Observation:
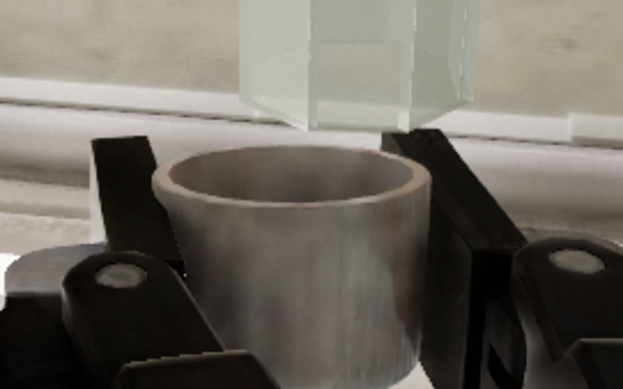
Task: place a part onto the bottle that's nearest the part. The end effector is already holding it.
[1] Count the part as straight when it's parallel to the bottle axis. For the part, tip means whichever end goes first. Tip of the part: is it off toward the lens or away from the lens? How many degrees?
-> Away from the lens, 15°

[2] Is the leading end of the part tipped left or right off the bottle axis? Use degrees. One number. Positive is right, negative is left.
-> 0

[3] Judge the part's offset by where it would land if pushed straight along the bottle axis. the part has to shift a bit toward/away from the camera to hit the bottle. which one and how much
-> away, 2 mm

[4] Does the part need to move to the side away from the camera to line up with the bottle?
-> Yes

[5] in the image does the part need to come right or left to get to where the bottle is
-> right

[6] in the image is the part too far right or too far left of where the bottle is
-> too far left
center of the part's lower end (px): [289, 170]
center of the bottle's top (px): [350, 81]
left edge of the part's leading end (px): [152, 167]
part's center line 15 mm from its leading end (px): [287, 291]
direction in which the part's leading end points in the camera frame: [-0.03, -0.97, -0.23]
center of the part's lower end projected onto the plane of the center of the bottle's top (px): [290, 87]
